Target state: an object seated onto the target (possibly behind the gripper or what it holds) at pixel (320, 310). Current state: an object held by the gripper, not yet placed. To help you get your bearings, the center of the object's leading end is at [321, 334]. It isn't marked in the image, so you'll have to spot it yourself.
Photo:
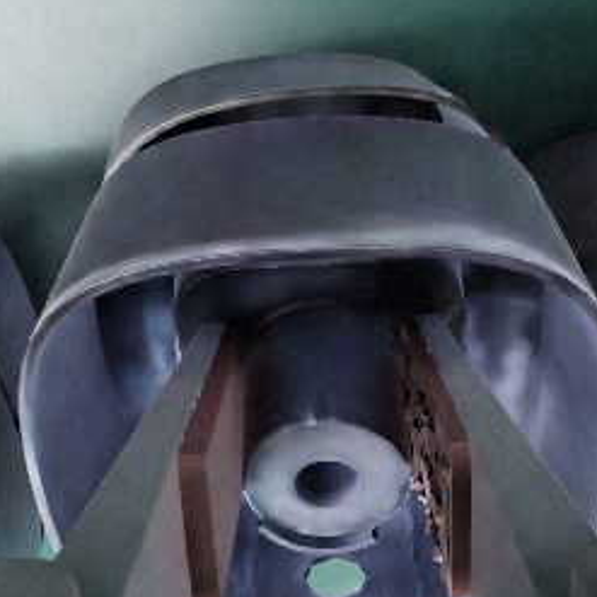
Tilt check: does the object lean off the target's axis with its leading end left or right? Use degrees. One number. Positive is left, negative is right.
-10
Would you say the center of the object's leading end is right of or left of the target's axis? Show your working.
Leading end at [321, 334], target at [320, 310]
Gap along the axis ≈ 10.1 mm
Pushed straight on, it lands at [312, 310]
Its miss has a component of 7.4 px left
Scale that way ≈ 5.44 px/mm
Offset = 7.4 / 5.44 = 1.4 mm
Final answer: Left
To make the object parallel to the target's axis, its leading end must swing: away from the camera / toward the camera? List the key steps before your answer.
Leading end at [321, 334]
30 mm back along its center line: [325, 448]
If it were straight, that would be at [353, 422]
The difference has a component of 17.8 px away from the camera
At about 5.65 px/mm, that's 17.8 / 5.65 = 3.2 mm
Its rear end leans asin(3.2 / 30) = 6° that way, so its leading end points toward the camera
Final answer: Away
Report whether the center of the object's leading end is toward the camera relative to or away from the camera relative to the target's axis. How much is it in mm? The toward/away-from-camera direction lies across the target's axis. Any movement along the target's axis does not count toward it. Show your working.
Leading end at [321, 334], target at [320, 310]
Gap along the axis ≈ 10.1 mm
Pushed straight on, it lands at [312, 310]
Its miss has a component of 2.4 px toward the camera
Scale that way ≈ 4.89 px/mm
Offset = 2.4 / 4.89 = 0.5 mm
Final answer: Toward, 0.5 mm
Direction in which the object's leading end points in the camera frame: [-0.07, -0.39, 0.92]
